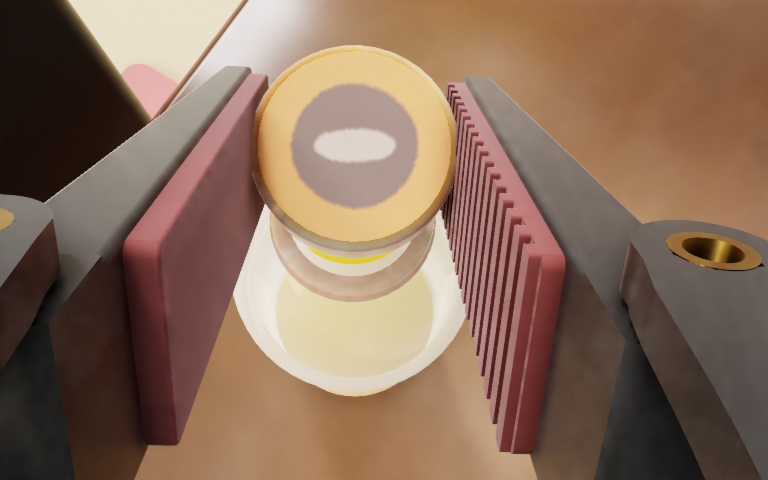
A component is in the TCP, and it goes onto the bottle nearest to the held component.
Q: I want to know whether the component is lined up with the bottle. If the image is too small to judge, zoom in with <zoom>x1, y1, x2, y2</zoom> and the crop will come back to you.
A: <zoom>140, 0, 540, 400</zoom>
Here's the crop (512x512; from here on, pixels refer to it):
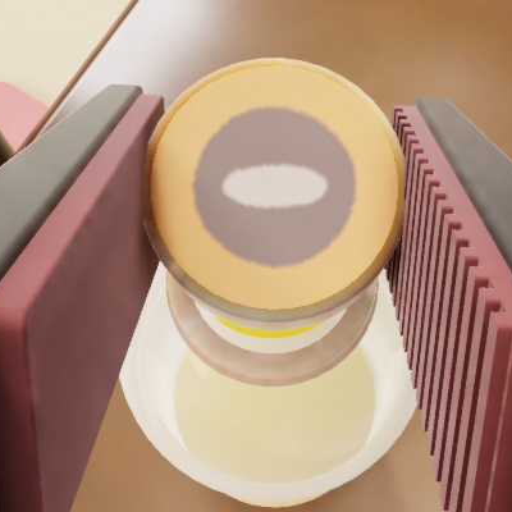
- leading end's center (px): (275, 208)
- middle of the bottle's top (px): (272, 272)
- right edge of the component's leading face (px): (397, 208)
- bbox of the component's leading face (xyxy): [152, 89, 396, 330]
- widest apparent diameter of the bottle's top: 210 px
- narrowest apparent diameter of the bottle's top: 200 px
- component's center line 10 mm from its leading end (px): (275, 192)
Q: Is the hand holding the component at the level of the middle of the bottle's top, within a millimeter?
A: no
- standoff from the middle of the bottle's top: 24.4 mm
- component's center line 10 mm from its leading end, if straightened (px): (275, 180)
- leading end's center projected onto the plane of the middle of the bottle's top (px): (275, 260)
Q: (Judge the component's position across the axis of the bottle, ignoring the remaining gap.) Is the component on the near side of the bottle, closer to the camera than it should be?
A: No
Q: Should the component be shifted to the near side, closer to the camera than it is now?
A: Yes
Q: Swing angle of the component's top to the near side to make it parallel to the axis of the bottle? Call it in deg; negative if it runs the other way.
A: -9
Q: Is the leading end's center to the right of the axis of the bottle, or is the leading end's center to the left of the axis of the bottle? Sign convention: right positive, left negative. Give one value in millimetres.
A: 0.5
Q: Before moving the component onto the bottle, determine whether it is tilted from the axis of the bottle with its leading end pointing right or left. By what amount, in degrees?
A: 0°
